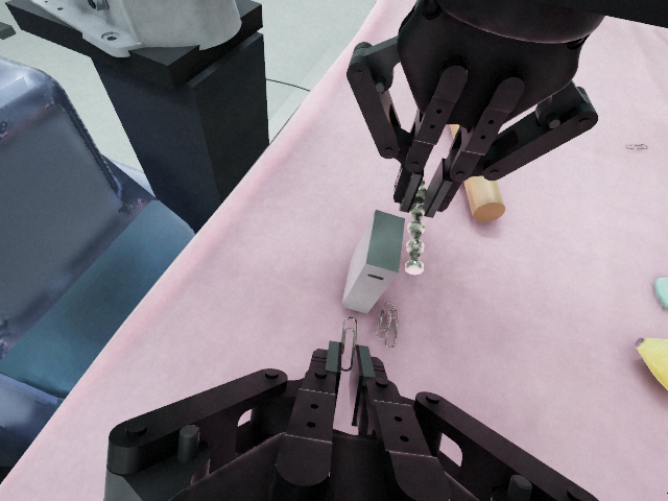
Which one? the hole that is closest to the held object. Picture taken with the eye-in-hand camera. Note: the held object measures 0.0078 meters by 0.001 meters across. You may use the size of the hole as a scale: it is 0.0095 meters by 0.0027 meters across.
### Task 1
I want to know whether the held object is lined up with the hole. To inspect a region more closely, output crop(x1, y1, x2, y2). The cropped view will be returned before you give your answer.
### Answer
crop(290, 230, 460, 400)
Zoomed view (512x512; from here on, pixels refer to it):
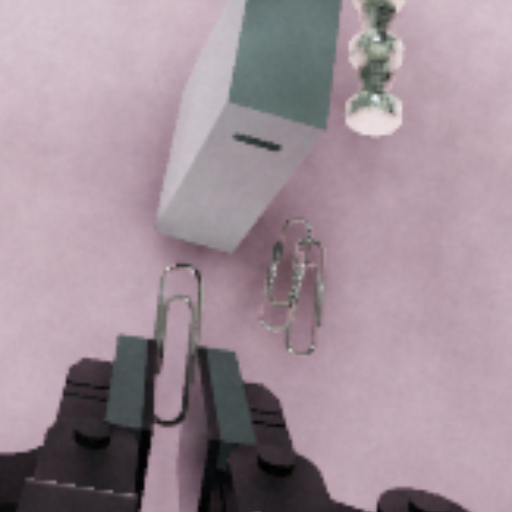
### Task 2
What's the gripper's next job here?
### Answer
Swing the held object's tail end 4° to the left, pivoting on its leading end. Turn it 4° clockwise, as seen from its tail end. Shift the held object 9.1 mm to the right. Then guide it straight in.
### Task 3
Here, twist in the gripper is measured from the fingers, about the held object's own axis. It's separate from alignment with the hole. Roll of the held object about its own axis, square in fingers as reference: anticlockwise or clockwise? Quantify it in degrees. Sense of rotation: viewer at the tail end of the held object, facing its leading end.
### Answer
Can't tell exactly from this view: somewhere between 11° clockwise and 22° anticlockwise. A closer look or another angle would help.
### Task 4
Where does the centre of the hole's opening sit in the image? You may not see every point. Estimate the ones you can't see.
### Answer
(257, 142)
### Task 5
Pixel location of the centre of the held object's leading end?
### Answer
(184, 263)
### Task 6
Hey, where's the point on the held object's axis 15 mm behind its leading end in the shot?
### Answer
(175, 346)
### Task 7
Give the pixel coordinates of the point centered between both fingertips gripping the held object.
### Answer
(167, 414)
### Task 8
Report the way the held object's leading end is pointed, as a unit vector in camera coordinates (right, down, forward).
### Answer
[0.13, -0.81, 0.58]
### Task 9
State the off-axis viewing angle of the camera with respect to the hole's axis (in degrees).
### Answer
59
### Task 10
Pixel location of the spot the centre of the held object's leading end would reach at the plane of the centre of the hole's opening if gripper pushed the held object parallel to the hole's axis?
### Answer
(209, 134)
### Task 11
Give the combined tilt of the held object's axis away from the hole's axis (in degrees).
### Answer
4
